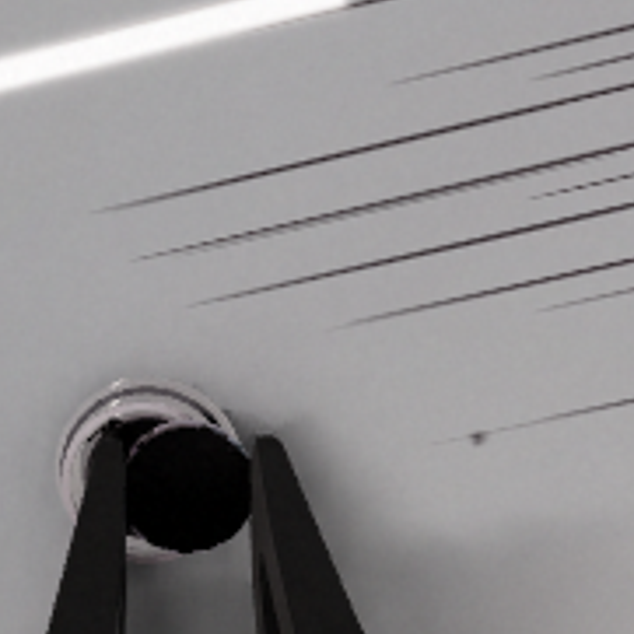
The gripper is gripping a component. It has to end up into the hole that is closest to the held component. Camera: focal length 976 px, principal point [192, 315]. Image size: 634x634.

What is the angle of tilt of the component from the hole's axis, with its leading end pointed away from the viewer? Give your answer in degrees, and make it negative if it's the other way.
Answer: 0
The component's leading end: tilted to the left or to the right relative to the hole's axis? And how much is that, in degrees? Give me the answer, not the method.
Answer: 6 degrees left
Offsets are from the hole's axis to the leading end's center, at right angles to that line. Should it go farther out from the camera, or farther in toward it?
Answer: Farther out from the camera, 2.6 mm.
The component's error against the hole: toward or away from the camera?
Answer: Toward
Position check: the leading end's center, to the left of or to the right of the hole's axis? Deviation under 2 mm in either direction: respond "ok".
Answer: Right
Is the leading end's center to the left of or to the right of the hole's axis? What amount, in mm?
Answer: 6.1 mm right
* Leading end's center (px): [186, 482]
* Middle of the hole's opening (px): [144, 483]
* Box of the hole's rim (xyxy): [71, 413, 217, 554]
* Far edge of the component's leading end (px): [173, 544]
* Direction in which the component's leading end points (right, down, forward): [-0.06, -0.19, 0.98]
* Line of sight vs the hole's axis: 20 degrees
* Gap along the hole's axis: 2.7 mm
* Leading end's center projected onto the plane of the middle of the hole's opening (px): [187, 476]
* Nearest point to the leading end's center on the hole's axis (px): [143, 490]
